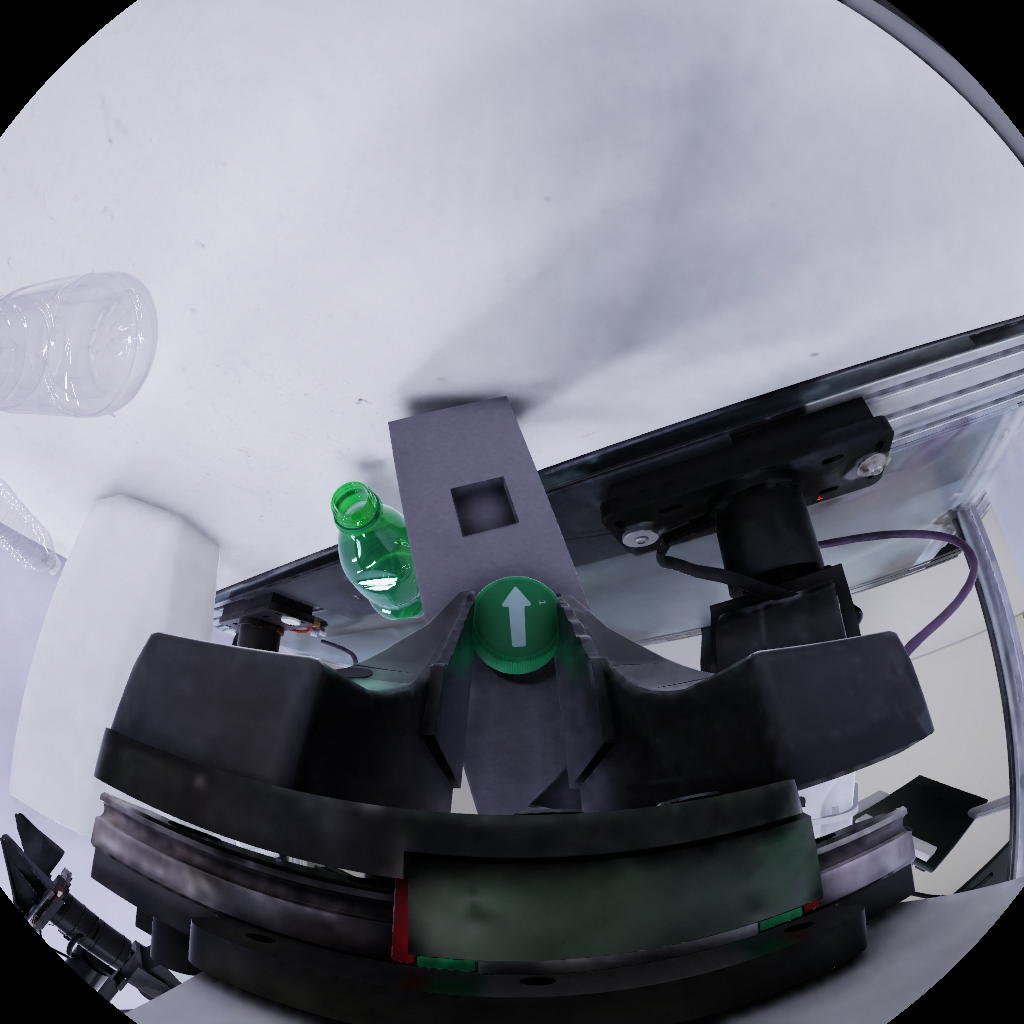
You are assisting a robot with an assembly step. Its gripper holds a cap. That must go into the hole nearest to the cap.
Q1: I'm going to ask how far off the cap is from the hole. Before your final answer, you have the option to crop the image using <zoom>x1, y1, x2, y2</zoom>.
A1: <zoom>440, 540, 660, 760</zoom>
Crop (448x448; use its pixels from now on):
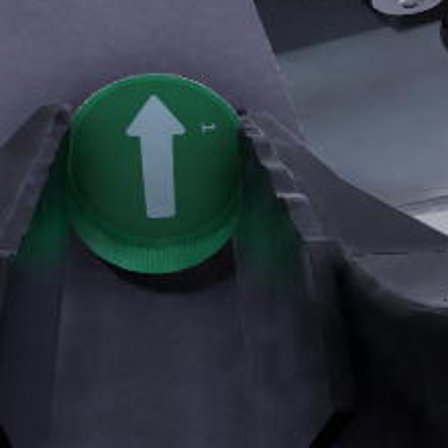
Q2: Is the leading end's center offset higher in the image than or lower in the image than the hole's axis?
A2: Lower
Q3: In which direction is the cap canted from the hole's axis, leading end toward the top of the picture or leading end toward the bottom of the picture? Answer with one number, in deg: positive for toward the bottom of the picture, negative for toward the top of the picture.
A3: 6.5
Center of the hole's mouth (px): [173, 201]
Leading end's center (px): [154, 185]
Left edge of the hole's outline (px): [79, 200]
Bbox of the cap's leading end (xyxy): [62, 104, 245, 273]
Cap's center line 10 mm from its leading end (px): [156, 162]
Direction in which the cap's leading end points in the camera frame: [-0.02, 0.59, 0.81]
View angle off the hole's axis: 13.5°
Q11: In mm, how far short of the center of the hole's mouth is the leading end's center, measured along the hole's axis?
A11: Hard to tell when looking along the axis: roughly 4 to 21 mm. A side view would settle it.
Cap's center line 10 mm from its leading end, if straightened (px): [156, 169]
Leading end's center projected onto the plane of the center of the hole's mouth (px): [152, 208]
